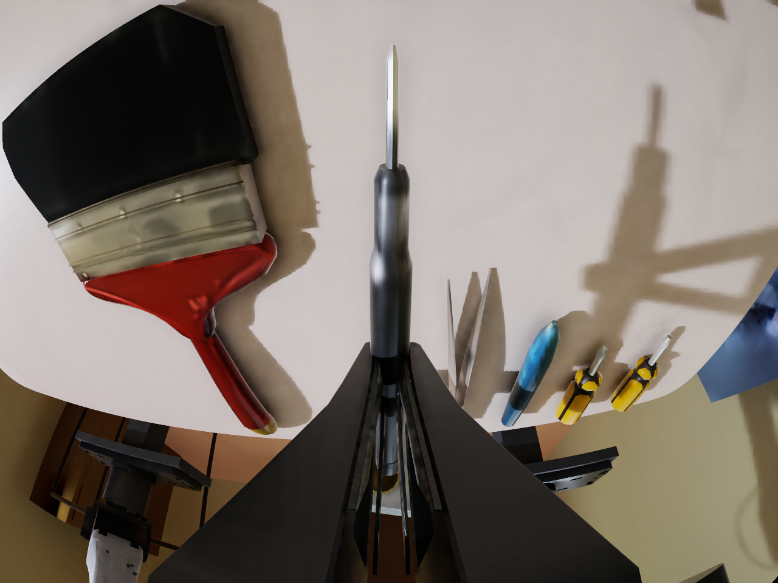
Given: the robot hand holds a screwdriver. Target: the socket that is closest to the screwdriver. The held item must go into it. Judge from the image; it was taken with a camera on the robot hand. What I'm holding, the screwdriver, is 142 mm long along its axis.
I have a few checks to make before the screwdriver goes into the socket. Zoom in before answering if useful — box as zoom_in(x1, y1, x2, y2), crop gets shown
zoom_in(340, 420, 440, 520)
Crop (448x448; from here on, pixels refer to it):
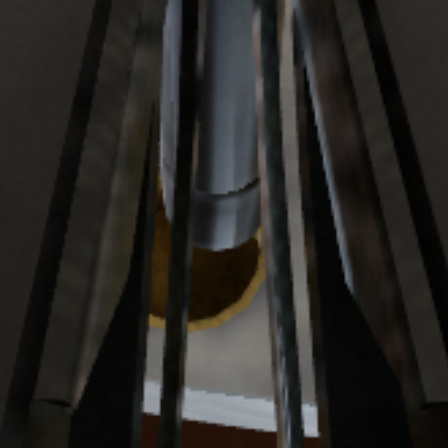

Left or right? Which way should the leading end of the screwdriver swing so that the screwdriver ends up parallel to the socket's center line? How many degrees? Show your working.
Leading end at (216, 200)
30 mm back along its center line: (218, 49)
If it were straight, that would be at (193, 78)
The difference has a component of 30.6 px right
At about 12.88 px/mm, that's 30.6 / 12.88 = 2.4 mm
Its back end leans asin(2.4 / 30) = 5° that way, so its leading end points left
Answer: right, 5°

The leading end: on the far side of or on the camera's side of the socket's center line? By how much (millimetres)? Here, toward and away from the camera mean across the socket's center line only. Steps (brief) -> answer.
Leading end at (216, 200), socket at (184, 245)
Gap along the axis ≈ 6.4 mm
Pushed straight in, it lands at (220, 221)
Its miss has a component of 16.6 px away from the camera
Scale that way ≈ 9.48 px/mm
Offset = 16.6 / 9.48 = 1.8 mm
Answer: far side, 1.8 mm

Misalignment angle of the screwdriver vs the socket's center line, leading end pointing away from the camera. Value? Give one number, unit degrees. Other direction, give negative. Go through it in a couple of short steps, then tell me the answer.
If it were straight, the screwdriver would be seen about 19° from end-on
It's seen about 24° from end-on
Its back end leans 24 - 19 = 5° away from the camera, so its leading end points towards the camera
Answer: -5

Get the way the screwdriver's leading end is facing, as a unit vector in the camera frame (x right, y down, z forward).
[-0.01, 0.79, 0.61]

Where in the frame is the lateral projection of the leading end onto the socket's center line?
(179, 225)
